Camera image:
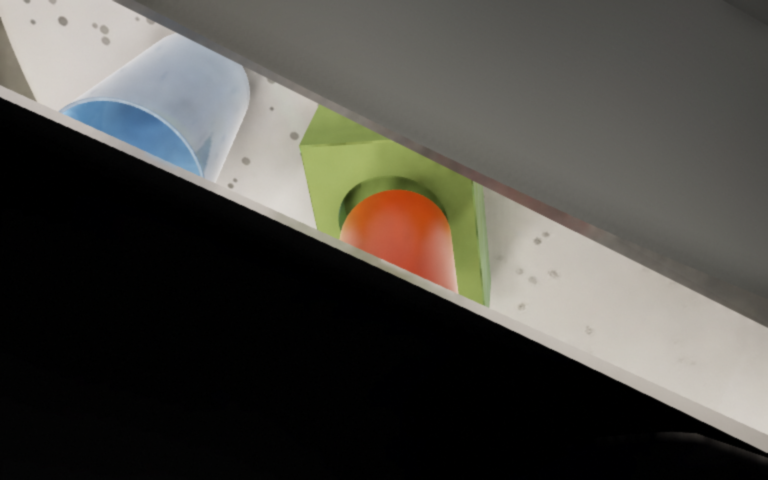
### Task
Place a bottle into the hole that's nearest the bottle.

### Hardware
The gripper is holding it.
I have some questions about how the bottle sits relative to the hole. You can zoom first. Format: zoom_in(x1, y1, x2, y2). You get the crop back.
zoom_in(240, 60, 480, 300)
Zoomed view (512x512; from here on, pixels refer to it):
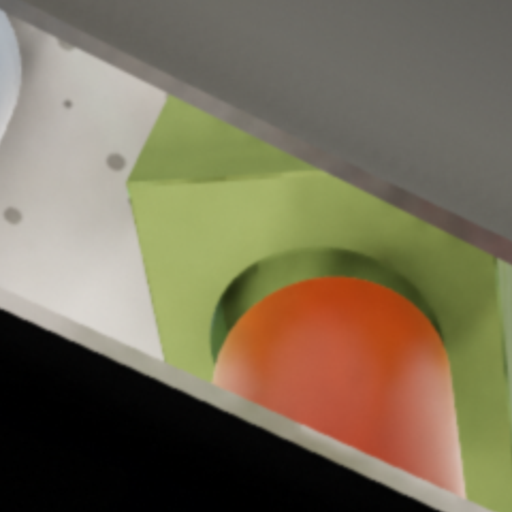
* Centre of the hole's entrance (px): [325, 348]
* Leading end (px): [331, 383]
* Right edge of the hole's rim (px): [440, 376]
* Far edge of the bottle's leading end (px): [309, 486]
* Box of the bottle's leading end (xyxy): [214, 272, 448, 487]
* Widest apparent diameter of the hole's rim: 236 px
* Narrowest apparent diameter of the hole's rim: 194 px
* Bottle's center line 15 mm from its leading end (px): [337, 427]
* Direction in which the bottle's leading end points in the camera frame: [-0.04, -0.40, 0.91]
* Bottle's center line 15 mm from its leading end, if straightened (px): [317, 442]
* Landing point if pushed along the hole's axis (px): [342, 335]
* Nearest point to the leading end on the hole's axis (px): [314, 396]
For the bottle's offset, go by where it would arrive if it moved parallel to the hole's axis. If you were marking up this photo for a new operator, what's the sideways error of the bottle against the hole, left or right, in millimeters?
Right, 2.0 mm
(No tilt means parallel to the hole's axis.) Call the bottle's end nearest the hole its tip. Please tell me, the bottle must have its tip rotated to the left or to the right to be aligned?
To the right.
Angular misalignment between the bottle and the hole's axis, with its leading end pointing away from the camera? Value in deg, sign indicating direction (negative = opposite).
12
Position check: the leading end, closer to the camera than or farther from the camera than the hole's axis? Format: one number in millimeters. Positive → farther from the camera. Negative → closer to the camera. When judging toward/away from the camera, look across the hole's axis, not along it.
-3.0
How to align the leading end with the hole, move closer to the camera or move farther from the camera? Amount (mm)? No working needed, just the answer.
Farther, 3.0 mm
